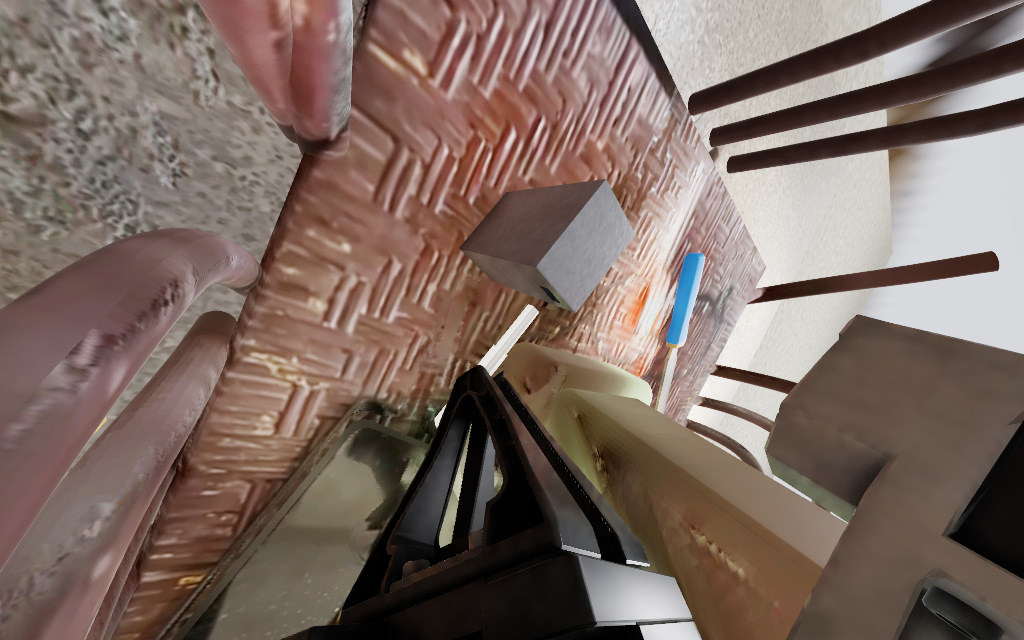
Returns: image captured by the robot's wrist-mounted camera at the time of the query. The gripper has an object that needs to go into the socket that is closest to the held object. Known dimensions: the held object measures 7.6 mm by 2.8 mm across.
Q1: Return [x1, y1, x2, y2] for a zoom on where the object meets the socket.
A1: [470, 260, 580, 370]
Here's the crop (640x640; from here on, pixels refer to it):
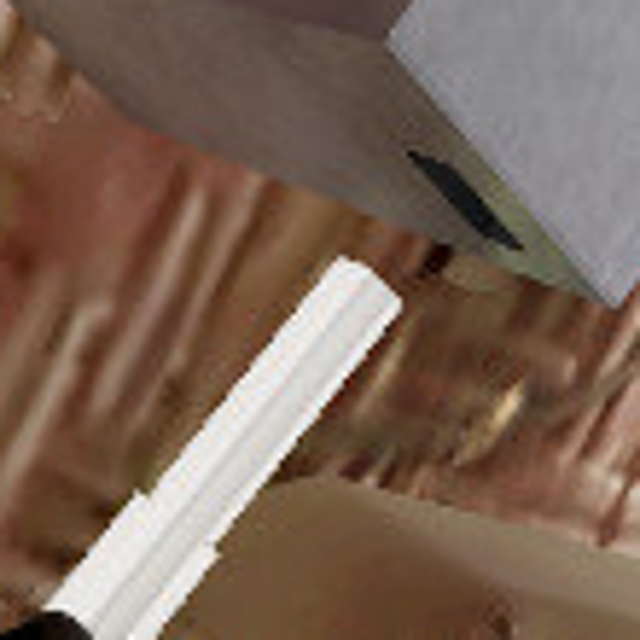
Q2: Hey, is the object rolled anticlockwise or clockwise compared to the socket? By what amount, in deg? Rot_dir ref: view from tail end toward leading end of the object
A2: Unclear from this view: somewhere between 8.0 degrees clockwise and 20.0 degrees anticlockwise. I'd look again from closer, or from another side.
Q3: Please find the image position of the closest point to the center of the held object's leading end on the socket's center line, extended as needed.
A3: [403, 284]
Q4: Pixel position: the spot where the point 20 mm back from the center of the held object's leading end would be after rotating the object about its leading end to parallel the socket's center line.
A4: [212, 483]
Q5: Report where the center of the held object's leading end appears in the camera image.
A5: [373, 278]
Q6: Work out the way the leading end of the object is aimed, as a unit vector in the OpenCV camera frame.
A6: [0.62, -0.78, 0.10]
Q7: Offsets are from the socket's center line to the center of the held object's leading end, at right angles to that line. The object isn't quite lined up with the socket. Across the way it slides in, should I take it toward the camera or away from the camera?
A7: toward
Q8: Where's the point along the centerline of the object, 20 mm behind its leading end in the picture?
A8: [211, 482]
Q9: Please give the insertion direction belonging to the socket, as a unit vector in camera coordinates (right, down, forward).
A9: [0.62, -0.78, 0.11]
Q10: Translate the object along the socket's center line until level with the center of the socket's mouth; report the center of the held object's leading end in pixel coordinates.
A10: [434, 200]
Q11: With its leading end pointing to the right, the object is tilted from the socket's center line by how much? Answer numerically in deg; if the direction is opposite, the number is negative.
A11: 0.4
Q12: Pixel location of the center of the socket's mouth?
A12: [467, 202]
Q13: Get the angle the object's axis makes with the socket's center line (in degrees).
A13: 1.0
